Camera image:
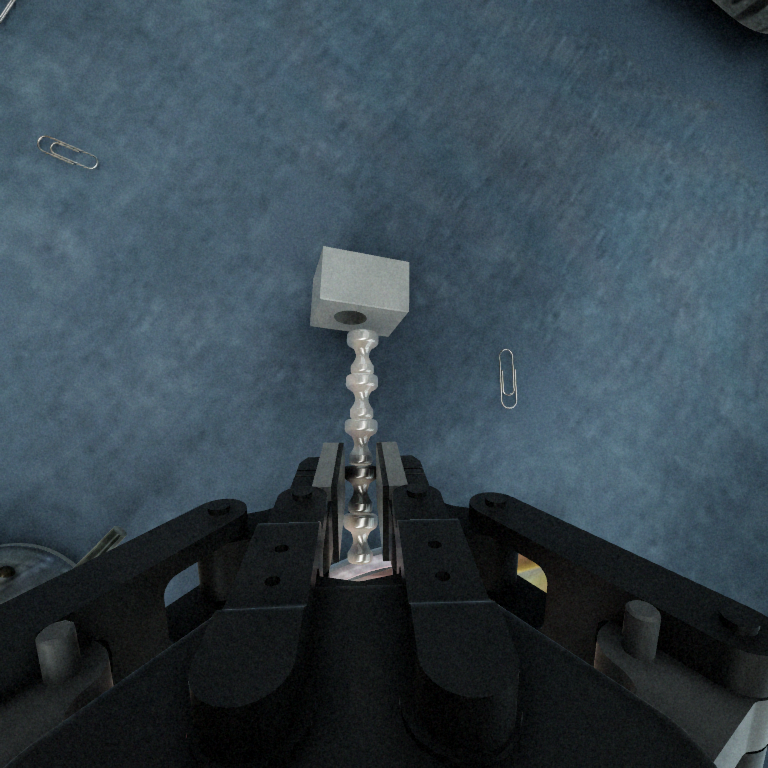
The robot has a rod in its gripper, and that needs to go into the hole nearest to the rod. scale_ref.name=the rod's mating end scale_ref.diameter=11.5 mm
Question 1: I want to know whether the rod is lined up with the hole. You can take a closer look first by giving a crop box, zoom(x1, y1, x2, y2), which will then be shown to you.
zoom(230, 270, 430, 470)
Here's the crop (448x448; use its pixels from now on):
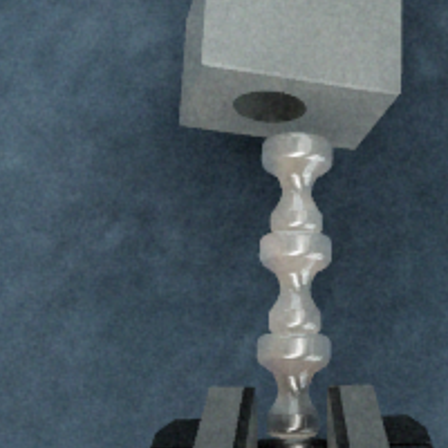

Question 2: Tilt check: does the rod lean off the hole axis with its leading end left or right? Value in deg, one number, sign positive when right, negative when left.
-1

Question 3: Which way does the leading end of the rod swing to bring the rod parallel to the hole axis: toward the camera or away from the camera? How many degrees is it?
5° away

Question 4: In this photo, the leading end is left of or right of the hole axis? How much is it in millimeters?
5 mm right

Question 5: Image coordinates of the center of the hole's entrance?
[269, 107]

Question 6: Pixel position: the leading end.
[297, 142]

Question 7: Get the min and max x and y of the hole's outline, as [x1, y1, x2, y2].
[232, 90, 306, 122]

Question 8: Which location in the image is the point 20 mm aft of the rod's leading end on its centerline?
[295, 261]

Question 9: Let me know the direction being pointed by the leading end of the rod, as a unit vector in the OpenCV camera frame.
[0.00, -0.98, 0.20]

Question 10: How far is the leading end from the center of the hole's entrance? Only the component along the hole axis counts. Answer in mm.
6 mm

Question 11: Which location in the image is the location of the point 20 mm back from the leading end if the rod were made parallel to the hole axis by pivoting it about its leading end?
[293, 258]

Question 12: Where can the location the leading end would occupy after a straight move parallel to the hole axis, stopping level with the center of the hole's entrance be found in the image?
[298, 106]

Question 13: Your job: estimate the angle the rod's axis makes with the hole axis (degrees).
5
